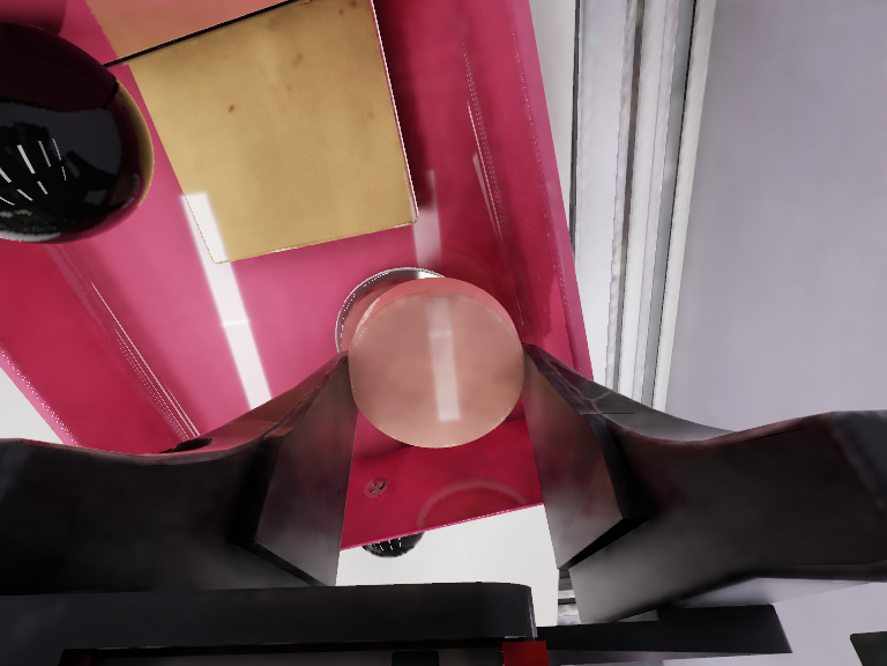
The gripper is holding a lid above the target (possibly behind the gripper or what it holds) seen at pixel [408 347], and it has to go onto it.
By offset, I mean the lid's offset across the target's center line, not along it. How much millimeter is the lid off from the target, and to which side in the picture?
9.7 mm to the right
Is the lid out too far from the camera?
No
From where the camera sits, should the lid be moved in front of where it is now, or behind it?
behind
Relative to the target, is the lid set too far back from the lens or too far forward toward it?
Too far forward toward the lens, 2.5 mm.
